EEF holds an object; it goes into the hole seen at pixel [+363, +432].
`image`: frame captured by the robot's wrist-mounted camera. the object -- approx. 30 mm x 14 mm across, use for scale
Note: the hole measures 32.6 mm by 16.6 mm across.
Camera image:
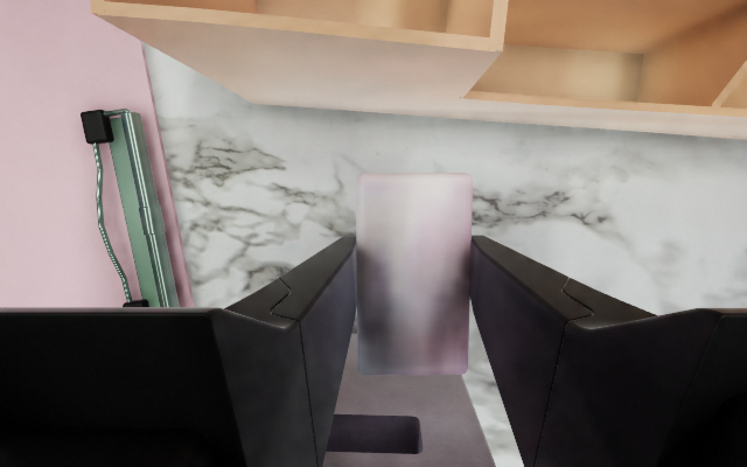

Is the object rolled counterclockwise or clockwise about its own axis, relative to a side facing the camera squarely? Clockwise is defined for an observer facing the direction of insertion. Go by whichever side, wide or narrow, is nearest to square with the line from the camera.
counterclockwise
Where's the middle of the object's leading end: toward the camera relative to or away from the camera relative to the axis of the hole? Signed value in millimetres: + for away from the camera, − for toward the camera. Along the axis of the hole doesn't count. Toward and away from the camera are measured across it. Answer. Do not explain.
3.6
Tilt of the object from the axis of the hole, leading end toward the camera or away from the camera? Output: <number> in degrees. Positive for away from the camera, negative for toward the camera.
-2
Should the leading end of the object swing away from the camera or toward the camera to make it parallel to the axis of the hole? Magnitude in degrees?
away, 2 degrees
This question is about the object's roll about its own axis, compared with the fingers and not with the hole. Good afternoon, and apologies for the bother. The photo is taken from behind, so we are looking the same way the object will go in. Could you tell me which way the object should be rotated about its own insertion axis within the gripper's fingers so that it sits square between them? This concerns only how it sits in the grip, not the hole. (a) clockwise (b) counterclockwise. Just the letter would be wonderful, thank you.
a
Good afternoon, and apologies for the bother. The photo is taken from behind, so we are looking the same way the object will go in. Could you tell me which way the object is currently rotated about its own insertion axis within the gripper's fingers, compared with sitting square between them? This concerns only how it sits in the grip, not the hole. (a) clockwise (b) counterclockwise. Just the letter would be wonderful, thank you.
b
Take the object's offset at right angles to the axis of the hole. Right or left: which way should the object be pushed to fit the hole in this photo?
It should be pushed to the left.
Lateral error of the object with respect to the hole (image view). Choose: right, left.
Right
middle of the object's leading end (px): (410, 366)
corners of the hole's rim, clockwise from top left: (311, 413), (419, 416), (423, 454), (299, 450)
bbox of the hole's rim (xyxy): [299, 413, 423, 454]
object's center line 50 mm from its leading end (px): (412, 188)
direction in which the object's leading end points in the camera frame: [0.00, 0.99, 0.10]
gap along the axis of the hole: 18.4 mm
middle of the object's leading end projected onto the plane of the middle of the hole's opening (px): (409, 425)
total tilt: 2 degrees
